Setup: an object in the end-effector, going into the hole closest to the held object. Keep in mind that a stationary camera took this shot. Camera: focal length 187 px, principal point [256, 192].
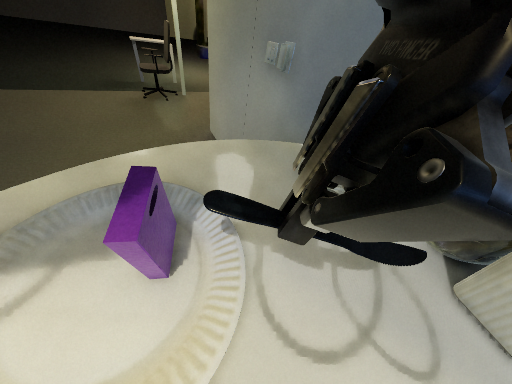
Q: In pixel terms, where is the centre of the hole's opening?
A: [153, 199]
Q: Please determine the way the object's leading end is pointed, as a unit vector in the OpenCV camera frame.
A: [-0.96, -0.29, -0.08]
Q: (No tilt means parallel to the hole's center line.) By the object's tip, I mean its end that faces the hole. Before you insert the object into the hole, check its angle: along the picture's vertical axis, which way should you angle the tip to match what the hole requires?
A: Down
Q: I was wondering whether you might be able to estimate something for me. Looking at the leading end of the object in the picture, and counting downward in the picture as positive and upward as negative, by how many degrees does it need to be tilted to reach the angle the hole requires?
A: +16°
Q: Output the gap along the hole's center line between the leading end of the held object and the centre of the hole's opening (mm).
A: 32.9 mm
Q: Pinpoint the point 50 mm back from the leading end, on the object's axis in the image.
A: [269, 216]
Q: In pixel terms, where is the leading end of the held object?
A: [203, 197]
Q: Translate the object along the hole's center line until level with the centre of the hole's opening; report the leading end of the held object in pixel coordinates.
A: [154, 196]
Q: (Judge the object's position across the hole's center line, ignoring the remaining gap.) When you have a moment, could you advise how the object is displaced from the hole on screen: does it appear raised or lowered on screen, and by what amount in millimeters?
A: Raised, 1.9 mm
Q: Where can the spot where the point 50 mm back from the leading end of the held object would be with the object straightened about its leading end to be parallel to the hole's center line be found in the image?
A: [270, 197]
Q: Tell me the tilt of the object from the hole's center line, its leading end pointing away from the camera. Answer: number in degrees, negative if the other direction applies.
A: +6
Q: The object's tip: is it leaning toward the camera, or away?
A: away
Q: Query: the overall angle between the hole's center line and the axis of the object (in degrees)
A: 17 degrees
